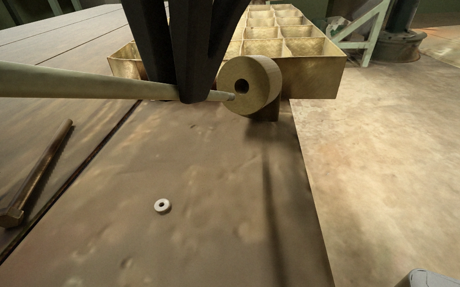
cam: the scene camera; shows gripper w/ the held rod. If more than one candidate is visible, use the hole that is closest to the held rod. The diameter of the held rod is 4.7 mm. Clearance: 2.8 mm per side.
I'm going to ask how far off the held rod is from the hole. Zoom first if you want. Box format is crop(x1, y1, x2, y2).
crop(200, 40, 300, 140)
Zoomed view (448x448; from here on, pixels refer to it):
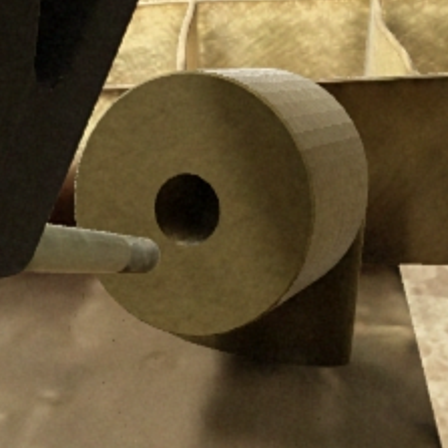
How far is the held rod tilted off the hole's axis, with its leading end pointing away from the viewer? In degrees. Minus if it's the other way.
12
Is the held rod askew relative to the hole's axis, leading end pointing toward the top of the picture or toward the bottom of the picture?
down
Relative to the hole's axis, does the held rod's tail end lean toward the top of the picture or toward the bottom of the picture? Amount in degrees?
up, 7°
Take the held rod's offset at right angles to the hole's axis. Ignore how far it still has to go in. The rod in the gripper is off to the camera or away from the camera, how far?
Away from the camera, 1.8 mm.
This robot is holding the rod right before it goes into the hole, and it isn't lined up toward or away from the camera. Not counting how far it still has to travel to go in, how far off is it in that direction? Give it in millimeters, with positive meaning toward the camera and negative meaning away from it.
-1.8 mm
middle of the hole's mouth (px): (186, 210)
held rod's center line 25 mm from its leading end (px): (87, 251)
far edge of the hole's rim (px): (156, 221)
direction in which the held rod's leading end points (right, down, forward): [0.28, -0.18, 0.94]
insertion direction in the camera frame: [0.43, -0.34, 0.84]
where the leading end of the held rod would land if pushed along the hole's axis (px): (185, 241)
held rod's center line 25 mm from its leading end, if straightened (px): (56, 292)
